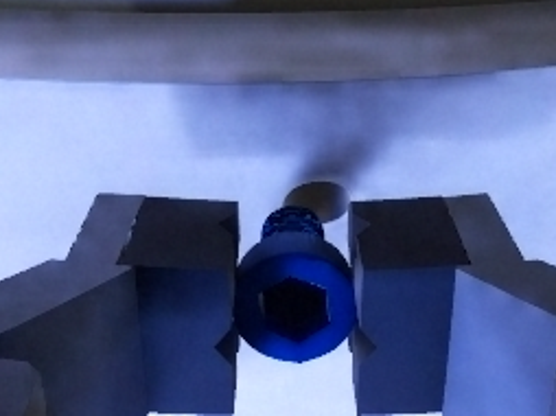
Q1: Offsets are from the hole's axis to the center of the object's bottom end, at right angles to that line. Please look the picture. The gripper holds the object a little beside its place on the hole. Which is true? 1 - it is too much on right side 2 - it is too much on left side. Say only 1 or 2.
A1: 2
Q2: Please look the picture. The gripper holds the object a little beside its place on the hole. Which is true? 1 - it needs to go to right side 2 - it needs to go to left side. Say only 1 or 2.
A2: 1
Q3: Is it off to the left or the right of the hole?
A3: left
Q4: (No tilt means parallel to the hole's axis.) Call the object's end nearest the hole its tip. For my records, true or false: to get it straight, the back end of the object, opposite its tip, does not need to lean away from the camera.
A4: False
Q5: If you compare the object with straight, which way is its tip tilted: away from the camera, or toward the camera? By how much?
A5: Away from the camera, 35 degrees
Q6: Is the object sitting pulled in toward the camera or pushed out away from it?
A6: Pushed out away from the camera, 1.3 mm.
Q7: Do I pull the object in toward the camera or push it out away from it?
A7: Pull it in toward the camera, 1.3 mm.
